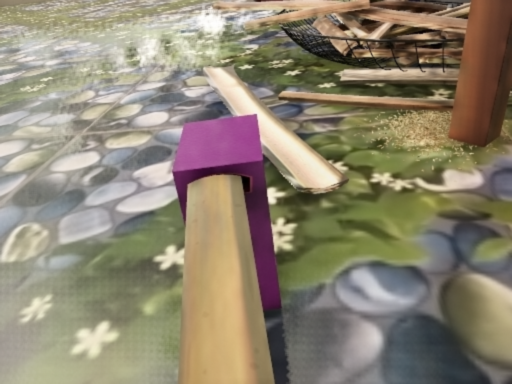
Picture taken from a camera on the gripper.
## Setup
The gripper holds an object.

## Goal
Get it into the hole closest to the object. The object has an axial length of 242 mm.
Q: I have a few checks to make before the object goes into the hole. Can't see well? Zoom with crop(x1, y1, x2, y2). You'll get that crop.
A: crop(100, 110, 320, 330)
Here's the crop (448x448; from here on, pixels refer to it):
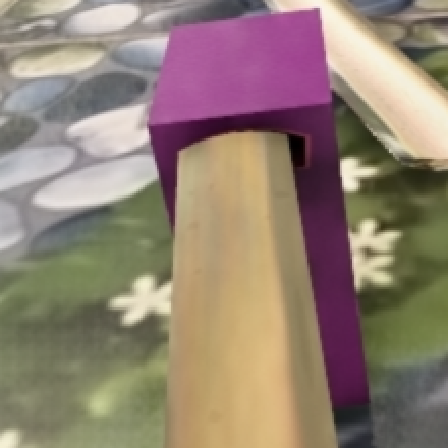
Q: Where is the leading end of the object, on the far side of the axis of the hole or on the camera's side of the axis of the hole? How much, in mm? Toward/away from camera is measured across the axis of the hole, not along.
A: camera's side, 2.0 mm
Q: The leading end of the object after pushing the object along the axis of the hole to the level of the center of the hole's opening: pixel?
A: (234, 143)
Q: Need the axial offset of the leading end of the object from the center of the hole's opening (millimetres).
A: 2.0 mm
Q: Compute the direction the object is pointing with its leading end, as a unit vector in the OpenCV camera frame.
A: [-0.10, -0.49, 0.86]
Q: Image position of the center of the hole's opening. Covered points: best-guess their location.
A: (244, 152)
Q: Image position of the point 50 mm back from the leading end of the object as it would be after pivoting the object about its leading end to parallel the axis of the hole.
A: (222, 297)
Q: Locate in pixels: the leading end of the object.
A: (234, 147)
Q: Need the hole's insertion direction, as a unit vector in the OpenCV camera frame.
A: [-0.04, -0.48, 0.87]
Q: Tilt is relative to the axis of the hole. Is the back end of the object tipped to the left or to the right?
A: right
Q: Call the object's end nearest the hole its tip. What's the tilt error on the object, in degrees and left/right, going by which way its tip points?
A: 3° left
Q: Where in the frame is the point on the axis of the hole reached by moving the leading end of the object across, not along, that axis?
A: (244, 157)
